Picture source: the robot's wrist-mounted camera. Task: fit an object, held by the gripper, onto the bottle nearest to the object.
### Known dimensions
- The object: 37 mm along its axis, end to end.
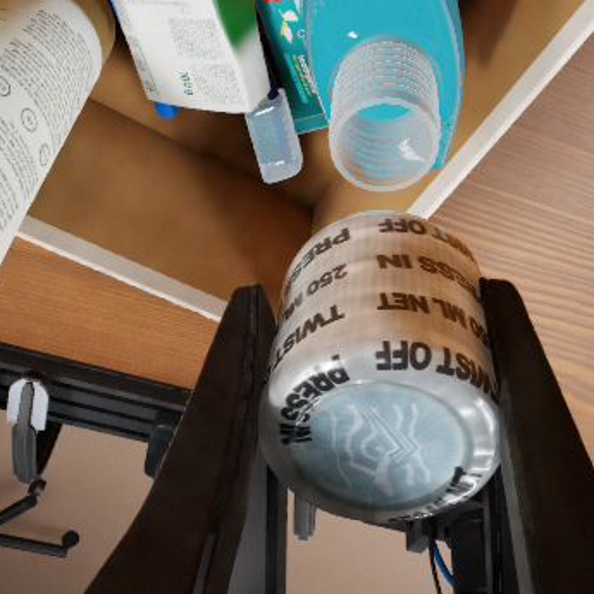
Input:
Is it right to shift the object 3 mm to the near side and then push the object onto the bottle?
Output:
Not yet. That move goes the wrong way. Tilt the object's back end 11° to the far side, pivoting on its leading end. Shift the object 3 mm to the far side. Then slide it straight on.
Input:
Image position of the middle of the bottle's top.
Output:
(383, 147)
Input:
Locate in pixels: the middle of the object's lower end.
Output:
(382, 290)
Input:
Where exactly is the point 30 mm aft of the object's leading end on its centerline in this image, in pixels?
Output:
(379, 413)
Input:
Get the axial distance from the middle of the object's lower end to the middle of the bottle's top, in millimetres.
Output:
48 mm
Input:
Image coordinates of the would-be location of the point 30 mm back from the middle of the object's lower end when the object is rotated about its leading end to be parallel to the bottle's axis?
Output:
(379, 442)
